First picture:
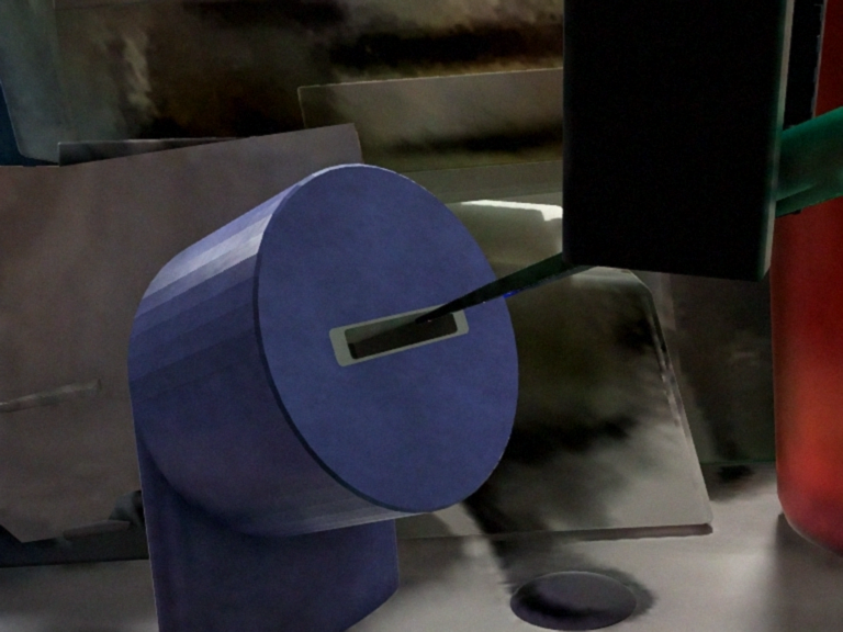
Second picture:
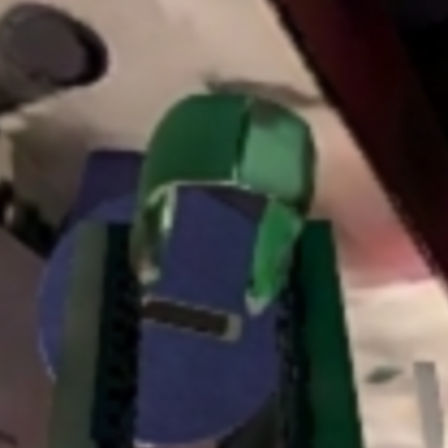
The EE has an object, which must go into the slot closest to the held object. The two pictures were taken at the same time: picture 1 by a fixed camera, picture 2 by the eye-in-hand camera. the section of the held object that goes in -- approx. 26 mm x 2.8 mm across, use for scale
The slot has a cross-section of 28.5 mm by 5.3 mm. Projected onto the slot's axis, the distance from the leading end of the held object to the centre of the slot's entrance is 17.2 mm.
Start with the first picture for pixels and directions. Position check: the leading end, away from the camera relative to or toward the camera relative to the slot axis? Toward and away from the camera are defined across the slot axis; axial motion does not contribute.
Toward
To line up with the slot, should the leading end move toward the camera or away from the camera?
Away
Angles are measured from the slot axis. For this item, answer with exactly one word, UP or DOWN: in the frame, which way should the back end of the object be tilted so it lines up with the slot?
DOWN
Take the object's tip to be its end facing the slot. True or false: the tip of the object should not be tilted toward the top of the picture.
False
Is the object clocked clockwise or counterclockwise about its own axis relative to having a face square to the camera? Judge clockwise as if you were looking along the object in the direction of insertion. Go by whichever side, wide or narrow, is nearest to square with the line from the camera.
Clockwise
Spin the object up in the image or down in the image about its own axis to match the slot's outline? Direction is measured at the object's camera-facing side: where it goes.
Up
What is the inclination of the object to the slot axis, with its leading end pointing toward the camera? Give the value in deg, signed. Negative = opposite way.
+6
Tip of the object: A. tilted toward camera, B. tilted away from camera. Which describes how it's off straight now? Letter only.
A
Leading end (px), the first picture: x=458, y=309
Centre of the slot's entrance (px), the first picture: x=404, y=331
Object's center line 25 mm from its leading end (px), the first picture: x=589, y=255
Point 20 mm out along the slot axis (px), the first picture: x=487, y=300
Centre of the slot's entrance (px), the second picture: x=170, y=313
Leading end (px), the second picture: x=197, y=306
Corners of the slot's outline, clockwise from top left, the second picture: x=115, y=289, x=229, y=316, x=224, y=337, x=110, y=310
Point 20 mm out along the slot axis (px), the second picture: x=179, y=300
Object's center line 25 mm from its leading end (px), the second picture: x=201, y=289
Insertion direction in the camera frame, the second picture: [-0.13, 0.16, 0.98]
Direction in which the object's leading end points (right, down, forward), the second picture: [-0.02, 0.14, 0.99]
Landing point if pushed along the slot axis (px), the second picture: x=188, y=317
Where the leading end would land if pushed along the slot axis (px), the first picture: x=387, y=335
